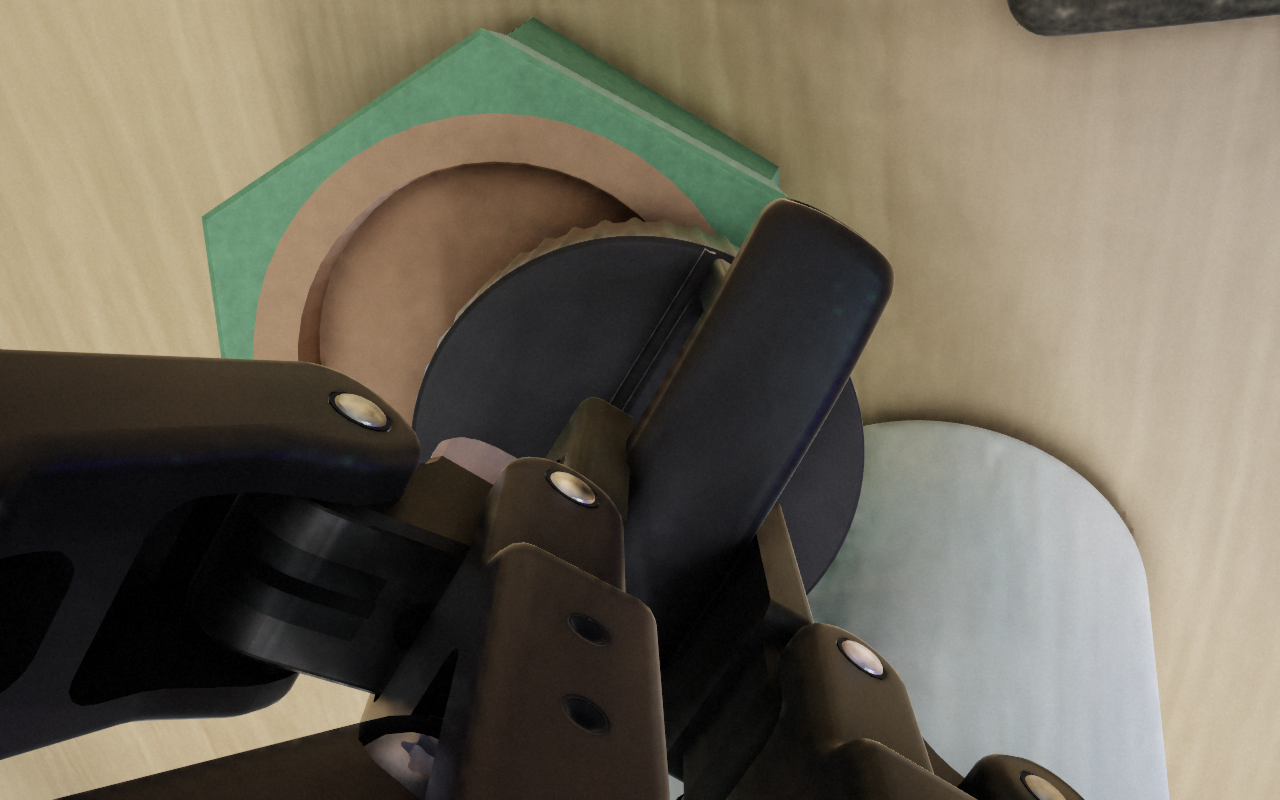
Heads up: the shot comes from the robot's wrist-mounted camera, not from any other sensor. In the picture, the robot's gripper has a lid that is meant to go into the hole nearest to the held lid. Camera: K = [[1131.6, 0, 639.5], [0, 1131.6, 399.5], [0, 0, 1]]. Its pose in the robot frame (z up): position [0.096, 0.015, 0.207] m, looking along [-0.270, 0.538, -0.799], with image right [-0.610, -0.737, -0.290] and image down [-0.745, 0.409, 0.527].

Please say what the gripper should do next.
Move the lid 24.1 mm left. Then guide it straight in.
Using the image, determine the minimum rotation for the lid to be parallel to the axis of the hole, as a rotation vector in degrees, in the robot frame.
[0, 1, 0]
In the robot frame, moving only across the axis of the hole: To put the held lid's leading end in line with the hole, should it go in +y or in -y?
+y
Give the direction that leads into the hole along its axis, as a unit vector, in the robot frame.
[-0.07, 0.39, -0.92]
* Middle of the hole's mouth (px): (503, 372)
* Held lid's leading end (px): (638, 422)
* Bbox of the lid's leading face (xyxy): [435, 218, 842, 606]
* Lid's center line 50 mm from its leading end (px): (633, 542)
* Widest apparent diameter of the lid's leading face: 408 px
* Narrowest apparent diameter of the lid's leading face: 388 px
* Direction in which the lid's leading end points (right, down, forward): [0.01, -0.28, 0.96]
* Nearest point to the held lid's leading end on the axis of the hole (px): (500, 379)
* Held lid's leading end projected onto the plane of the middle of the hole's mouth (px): (639, 414)
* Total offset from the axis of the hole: 24.1 mm
